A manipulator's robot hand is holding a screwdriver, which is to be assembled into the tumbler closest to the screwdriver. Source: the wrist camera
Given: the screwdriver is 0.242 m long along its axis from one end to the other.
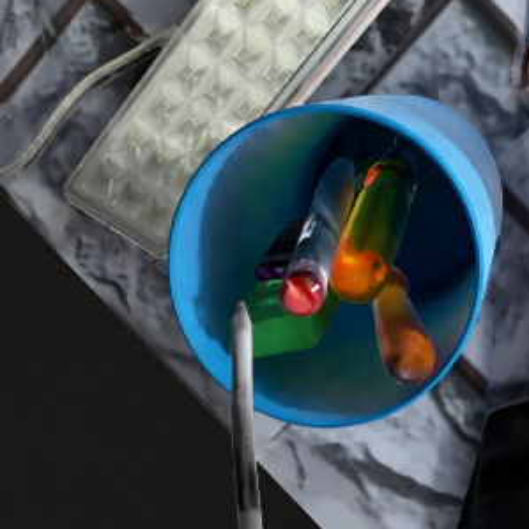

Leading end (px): (240, 304)
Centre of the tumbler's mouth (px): (321, 272)
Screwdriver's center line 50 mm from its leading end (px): (256, 416)
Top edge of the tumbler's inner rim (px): (323, 111)
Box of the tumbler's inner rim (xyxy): [174, 113, 475, 420]
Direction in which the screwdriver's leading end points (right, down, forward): [-0.08, -0.65, 0.75]
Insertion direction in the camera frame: [0.21, -0.34, 0.92]
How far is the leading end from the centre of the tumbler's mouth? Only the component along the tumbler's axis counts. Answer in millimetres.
Unclear when looking along the axis: roughly 0 to 32 mm. A look from the side would settle it.
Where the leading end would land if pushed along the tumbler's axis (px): (255, 293)
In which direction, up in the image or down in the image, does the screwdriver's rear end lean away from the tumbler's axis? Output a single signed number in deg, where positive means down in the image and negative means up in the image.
21
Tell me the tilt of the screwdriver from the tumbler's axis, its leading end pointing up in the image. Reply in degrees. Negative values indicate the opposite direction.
21
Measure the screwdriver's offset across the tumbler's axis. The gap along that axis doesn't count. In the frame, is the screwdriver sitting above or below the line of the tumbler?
Below
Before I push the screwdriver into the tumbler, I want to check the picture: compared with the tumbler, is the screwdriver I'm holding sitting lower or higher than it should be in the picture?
lower
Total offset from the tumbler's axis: 18.4 mm
